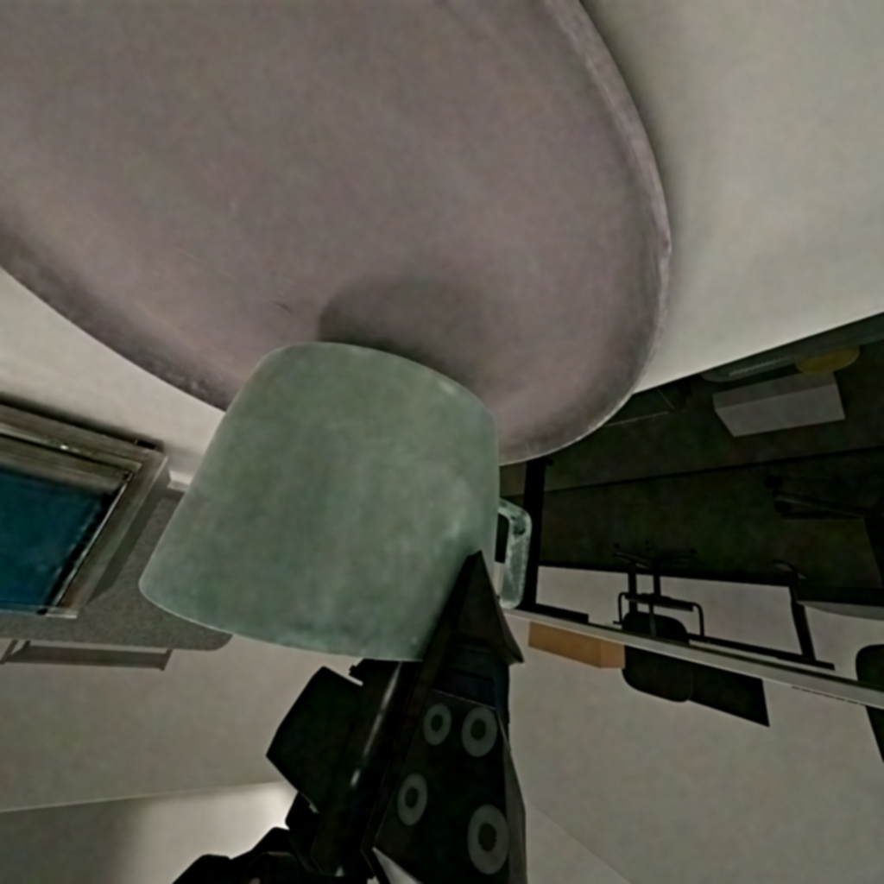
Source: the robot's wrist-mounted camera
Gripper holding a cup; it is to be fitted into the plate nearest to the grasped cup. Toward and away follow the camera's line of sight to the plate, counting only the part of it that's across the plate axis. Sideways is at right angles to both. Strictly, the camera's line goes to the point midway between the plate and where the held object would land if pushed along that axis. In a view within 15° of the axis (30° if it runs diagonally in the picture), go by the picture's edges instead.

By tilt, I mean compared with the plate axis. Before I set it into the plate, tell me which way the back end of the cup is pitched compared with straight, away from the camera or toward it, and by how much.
Away from the camera by 5°
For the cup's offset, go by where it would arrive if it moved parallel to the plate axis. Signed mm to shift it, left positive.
30.3 mm
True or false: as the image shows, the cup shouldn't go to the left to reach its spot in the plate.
False
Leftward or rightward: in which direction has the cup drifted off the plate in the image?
Rightward
